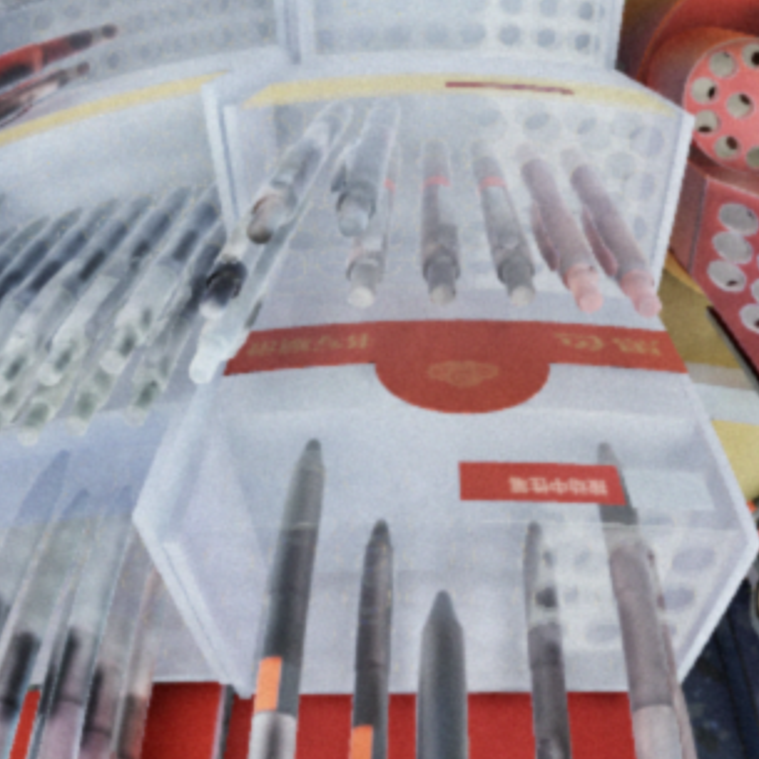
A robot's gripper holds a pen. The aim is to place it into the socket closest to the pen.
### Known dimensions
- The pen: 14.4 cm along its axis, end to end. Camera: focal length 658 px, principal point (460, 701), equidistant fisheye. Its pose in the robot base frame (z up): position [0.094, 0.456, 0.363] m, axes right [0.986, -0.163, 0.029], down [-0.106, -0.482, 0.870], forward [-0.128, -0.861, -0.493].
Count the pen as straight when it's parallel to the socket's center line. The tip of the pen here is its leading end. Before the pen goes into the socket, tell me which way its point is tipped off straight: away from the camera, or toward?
Away

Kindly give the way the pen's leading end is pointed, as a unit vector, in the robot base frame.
[0.00, -0.12, -0.99]

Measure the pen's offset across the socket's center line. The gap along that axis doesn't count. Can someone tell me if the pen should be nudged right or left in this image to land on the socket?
It should be nudged left.

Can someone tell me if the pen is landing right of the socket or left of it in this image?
It's landing right of it.

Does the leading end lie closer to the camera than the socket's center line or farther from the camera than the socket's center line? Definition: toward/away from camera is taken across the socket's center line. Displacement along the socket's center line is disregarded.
farther

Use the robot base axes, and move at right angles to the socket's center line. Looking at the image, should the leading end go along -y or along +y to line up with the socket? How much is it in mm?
+y, 4.1 mm

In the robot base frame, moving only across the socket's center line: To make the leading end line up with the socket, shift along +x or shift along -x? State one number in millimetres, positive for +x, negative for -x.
-2.3

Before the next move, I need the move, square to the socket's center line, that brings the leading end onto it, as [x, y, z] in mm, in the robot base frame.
[-2.3, 4.1, 0.0]

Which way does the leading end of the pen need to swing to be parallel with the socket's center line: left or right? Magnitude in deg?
left, 1°

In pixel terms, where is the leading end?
(442, 593)

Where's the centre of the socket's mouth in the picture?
(429, 556)

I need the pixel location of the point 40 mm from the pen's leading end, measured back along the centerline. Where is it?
(442, 729)

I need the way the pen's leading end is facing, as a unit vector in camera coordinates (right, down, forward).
[-0.01, -0.80, 0.59]

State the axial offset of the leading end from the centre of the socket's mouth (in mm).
9.1 mm

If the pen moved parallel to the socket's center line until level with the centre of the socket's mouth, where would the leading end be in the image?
(442, 565)

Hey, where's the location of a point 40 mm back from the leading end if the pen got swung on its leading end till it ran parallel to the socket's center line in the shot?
(445, 741)
